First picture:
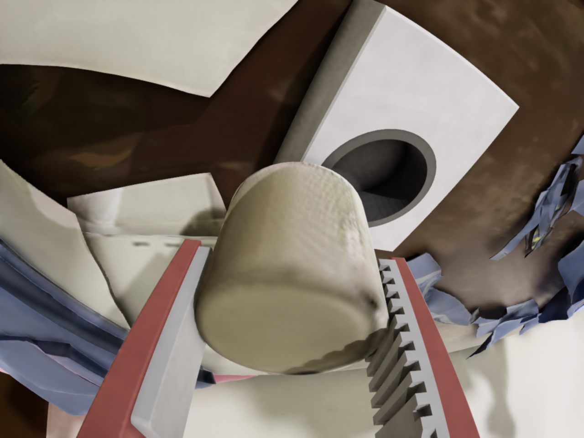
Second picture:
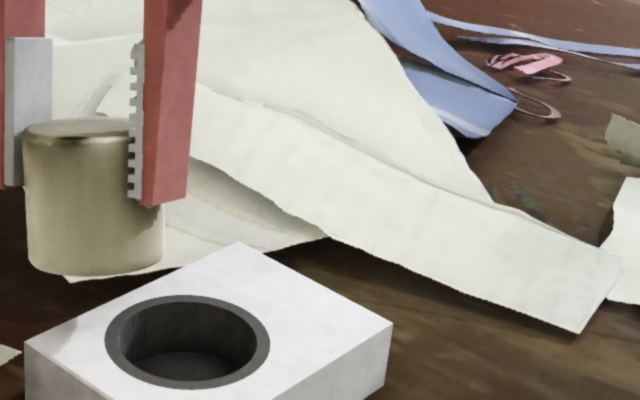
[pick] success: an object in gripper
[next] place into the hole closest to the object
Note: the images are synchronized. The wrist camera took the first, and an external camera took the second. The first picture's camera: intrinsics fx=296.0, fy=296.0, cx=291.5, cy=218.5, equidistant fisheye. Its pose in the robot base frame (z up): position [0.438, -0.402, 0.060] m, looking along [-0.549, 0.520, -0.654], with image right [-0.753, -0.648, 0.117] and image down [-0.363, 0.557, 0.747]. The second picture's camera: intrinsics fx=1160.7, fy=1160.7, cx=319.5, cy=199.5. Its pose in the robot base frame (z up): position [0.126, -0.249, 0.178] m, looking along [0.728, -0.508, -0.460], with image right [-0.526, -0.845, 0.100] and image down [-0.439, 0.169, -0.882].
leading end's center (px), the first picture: (296, 220)
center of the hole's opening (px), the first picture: (377, 185)
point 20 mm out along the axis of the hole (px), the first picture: (396, 230)
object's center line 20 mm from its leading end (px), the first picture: (293, 273)
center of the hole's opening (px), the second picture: (188, 339)
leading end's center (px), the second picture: (97, 258)
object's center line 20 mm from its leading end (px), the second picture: (95, 189)
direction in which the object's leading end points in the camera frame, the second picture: [-0.01, 0.97, 0.24]
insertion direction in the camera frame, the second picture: [-0.10, 0.88, 0.46]
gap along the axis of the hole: 16.0 mm
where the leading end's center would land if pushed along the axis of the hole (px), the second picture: (97, 306)
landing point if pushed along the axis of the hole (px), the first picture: (290, 182)
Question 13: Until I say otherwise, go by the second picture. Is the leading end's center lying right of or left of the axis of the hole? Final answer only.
left
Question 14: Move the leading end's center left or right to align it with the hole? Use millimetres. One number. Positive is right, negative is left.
+25.9
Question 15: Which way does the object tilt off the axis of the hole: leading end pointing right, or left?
right
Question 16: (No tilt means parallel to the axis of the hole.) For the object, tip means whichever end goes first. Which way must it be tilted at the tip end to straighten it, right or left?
left
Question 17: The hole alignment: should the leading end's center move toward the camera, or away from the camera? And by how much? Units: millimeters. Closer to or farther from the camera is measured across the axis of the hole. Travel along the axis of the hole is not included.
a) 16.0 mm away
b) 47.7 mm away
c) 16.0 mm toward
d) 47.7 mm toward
c
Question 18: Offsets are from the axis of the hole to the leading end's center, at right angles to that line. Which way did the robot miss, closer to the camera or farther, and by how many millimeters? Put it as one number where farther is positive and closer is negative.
+16.0 mm
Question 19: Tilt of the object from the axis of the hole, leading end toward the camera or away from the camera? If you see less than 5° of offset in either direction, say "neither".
toward
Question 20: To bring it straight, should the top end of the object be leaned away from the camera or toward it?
Lean it 14 degrees toward the camera.
